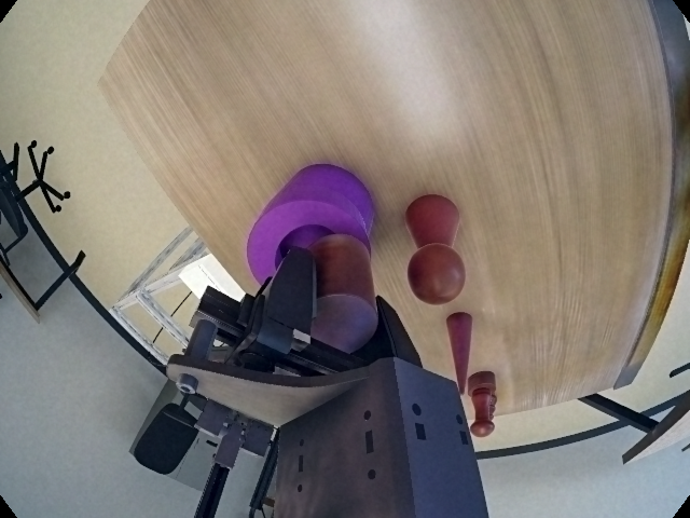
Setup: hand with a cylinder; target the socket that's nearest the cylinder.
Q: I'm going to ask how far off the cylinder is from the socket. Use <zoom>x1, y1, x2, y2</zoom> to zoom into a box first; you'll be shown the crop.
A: <zoom>210, 190, 390, 370</zoom>
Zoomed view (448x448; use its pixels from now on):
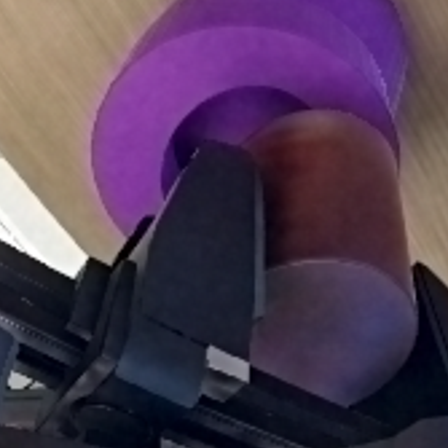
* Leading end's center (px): [304, 195]
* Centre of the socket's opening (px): [243, 172]
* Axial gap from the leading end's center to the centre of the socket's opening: 13.1 mm
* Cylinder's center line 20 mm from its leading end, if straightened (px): [304, 256]
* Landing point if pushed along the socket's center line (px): [304, 161]
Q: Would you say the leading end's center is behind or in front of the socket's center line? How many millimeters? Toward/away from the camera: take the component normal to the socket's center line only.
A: 3.8 mm in front
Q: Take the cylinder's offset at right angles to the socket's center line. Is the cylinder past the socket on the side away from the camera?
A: No
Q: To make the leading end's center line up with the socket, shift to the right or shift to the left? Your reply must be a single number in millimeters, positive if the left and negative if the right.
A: 12.9
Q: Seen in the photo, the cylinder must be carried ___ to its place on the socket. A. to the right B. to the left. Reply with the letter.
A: B
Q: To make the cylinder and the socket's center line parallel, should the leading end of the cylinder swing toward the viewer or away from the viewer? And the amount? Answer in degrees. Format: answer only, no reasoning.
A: 5.8° away
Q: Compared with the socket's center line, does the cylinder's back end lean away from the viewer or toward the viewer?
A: Away
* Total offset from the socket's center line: 13.5 mm
